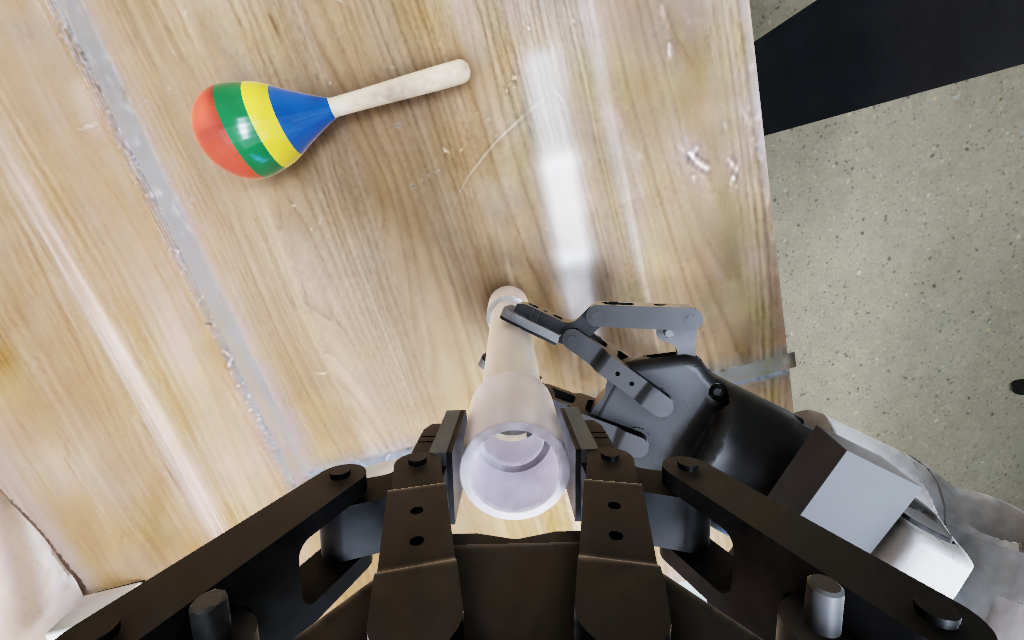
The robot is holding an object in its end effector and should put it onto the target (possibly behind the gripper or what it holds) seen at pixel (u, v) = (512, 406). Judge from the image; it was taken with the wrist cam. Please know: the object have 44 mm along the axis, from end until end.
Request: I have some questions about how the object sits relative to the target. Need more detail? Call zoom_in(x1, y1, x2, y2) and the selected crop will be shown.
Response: zoom_in(450, 350, 630, 530)
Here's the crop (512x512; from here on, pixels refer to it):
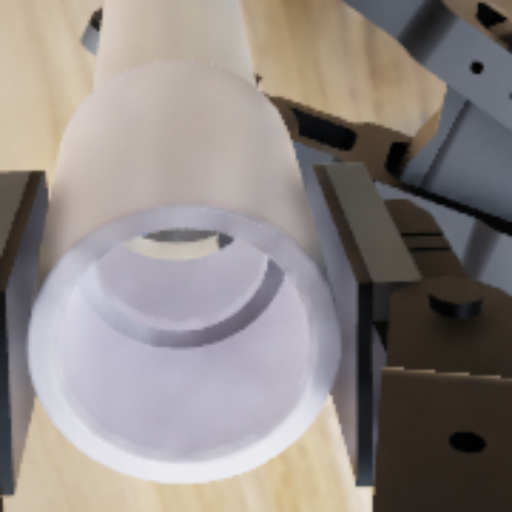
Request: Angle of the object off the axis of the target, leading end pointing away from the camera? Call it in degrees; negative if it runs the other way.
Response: 2
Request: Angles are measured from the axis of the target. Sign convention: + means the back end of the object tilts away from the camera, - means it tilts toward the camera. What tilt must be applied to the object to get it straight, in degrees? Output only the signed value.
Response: +2
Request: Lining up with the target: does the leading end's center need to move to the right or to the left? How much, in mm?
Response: 0 mm
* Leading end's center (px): [176, 169]
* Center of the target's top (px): [177, 161]
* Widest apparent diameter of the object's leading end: 237 px
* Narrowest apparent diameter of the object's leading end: 218 px
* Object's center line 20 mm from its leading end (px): [179, 239]
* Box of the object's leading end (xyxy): [57, 57, 294, 276]
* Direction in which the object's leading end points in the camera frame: [-0.02, -0.23, 0.97]
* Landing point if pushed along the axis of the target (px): [176, 162]
